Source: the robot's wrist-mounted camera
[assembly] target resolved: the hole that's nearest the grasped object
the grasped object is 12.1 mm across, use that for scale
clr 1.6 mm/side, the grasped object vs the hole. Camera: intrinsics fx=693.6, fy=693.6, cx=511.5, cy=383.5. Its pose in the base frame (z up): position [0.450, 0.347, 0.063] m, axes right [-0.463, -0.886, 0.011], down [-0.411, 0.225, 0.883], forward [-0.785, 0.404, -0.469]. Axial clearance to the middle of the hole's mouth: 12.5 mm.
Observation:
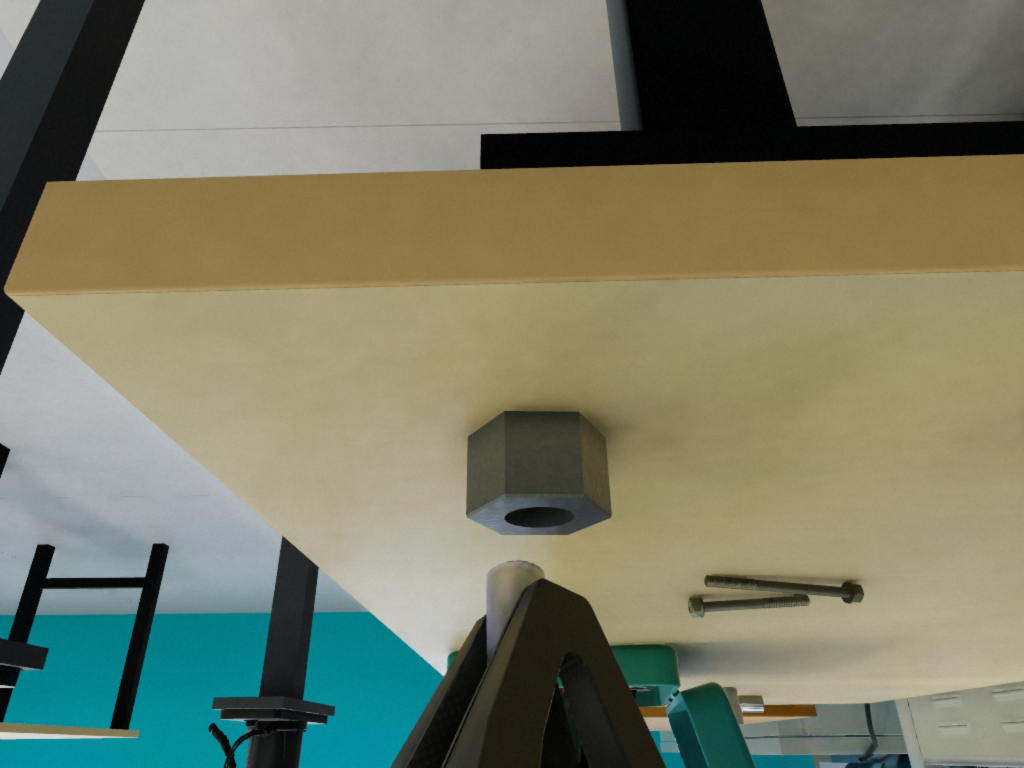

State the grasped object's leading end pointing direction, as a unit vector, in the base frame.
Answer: [-0.25, 0.16, -0.95]
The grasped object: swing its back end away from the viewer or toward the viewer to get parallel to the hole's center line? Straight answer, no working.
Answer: Away
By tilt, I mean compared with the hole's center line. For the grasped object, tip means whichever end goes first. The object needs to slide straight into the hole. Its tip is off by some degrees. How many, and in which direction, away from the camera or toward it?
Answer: 17 degrees, away from the camera.
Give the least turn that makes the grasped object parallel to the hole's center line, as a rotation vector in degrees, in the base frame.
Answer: [-9, -15, 0]
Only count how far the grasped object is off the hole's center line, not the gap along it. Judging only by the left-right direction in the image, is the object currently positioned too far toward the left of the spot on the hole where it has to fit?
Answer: Yes
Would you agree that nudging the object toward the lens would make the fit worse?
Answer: Yes
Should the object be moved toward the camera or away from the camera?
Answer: away from the camera
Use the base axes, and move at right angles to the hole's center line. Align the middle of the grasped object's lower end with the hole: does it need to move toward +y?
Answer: No
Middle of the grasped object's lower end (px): (515, 574)
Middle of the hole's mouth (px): (539, 517)
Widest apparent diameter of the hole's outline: 70 px
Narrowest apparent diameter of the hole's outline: 21 px
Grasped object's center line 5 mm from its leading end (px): (516, 596)
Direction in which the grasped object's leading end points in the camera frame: [-0.04, -0.70, 0.71]
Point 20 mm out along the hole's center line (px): (542, 613)
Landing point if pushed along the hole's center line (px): (514, 515)
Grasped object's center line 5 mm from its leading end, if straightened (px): (515, 599)
